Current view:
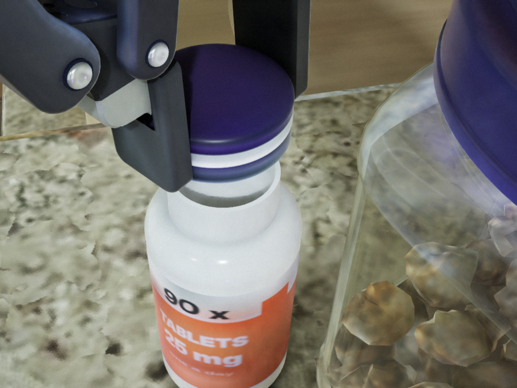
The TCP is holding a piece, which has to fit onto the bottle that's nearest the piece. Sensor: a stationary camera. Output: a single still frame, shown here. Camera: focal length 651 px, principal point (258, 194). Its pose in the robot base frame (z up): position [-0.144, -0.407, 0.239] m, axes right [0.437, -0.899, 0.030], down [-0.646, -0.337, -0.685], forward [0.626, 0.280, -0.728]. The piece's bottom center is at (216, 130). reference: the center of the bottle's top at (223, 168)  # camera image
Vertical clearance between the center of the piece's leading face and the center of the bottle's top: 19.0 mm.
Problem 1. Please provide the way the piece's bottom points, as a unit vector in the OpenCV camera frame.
[-0.02, 0.67, 0.74]

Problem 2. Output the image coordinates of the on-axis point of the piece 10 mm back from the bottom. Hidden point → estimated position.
(216, 101)

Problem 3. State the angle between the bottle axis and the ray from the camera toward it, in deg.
45°

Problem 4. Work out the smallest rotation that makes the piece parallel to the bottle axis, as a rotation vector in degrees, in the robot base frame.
[0, 1, 0]

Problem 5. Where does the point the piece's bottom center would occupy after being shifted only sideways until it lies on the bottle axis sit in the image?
(222, 119)

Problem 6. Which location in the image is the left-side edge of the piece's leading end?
(142, 131)

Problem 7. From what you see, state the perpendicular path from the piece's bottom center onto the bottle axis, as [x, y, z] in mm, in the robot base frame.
[4.9, 0.9, 0.0]

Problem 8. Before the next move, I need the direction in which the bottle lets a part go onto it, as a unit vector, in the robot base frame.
[0.00, 0.00, -1.00]

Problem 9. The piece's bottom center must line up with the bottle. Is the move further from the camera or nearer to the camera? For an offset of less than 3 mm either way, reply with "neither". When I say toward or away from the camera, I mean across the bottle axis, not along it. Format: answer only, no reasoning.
further

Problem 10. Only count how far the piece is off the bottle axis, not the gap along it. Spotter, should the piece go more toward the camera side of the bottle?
No

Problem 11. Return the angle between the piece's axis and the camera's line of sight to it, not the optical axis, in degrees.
48°

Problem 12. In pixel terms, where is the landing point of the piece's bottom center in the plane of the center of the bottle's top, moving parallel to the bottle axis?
(218, 180)

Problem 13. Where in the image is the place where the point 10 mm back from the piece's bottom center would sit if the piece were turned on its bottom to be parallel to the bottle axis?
(216, 101)
